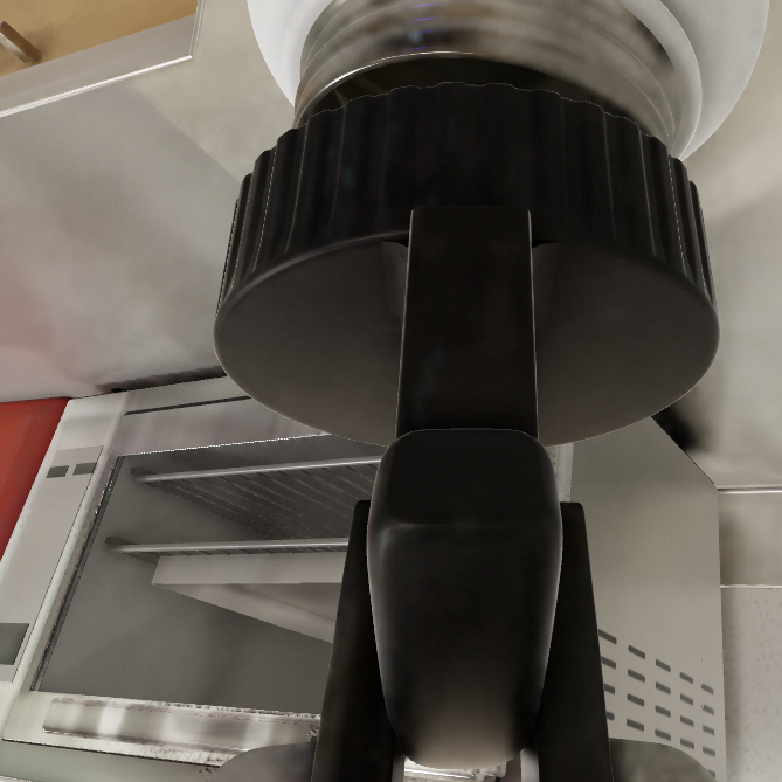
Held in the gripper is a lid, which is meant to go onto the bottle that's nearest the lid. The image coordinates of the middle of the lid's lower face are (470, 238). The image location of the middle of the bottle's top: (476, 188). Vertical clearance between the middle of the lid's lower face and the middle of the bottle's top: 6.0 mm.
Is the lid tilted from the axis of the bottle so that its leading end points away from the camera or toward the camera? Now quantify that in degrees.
Away, 1°
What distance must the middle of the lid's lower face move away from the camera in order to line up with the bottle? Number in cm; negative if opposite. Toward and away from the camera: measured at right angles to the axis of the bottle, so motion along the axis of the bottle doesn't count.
-0.5
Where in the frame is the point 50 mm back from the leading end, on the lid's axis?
(467, 592)
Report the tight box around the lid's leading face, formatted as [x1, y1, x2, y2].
[237, 79, 701, 341]
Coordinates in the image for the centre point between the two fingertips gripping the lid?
(466, 544)
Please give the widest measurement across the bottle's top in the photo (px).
386 px
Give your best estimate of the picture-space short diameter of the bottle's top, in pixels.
225 px
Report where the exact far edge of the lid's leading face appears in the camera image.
(454, 341)
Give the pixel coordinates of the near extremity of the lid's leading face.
(495, 79)
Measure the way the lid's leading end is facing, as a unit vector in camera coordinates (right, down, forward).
[-0.02, -0.81, 0.58]
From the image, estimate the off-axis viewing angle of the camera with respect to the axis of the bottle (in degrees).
54°
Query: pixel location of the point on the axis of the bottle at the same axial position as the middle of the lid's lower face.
(471, 220)
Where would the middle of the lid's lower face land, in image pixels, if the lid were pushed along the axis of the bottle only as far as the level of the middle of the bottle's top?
(475, 206)
